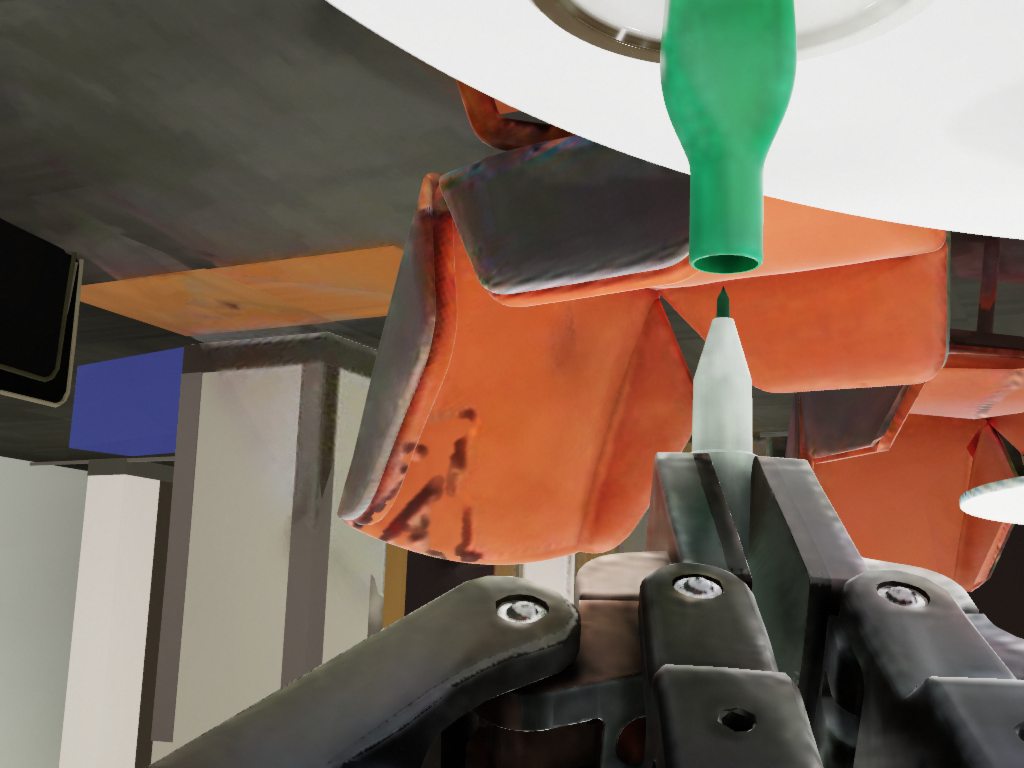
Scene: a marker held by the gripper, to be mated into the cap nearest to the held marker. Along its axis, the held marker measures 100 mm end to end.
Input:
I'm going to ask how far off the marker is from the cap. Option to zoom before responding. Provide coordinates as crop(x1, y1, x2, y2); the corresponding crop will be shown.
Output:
crop(550, 140, 860, 450)
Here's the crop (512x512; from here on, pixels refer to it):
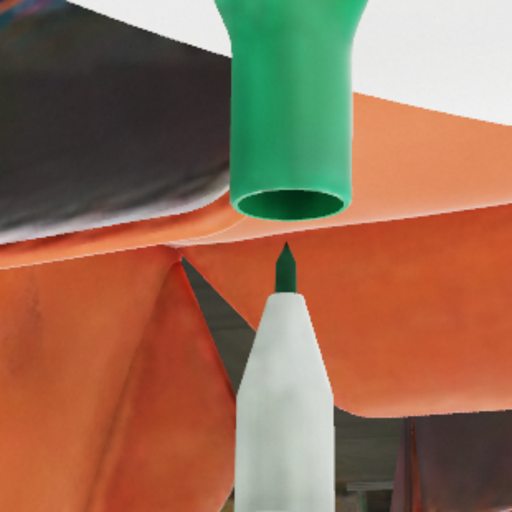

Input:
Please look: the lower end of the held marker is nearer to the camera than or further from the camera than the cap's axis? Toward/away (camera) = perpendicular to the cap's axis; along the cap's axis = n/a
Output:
nearer

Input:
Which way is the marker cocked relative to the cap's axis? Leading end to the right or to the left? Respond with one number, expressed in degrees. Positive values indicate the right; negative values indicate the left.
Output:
0
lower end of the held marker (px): (286, 240)
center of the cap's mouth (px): (290, 205)
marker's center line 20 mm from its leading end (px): (284, 465)
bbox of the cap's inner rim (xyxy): [238, 189, 343, 219]
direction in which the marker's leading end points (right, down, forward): [0.04, -0.98, 0.18]
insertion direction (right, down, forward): [0.04, -0.98, 0.19]
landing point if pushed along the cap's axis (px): (286, 199)
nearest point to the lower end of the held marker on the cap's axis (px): (290, 246)
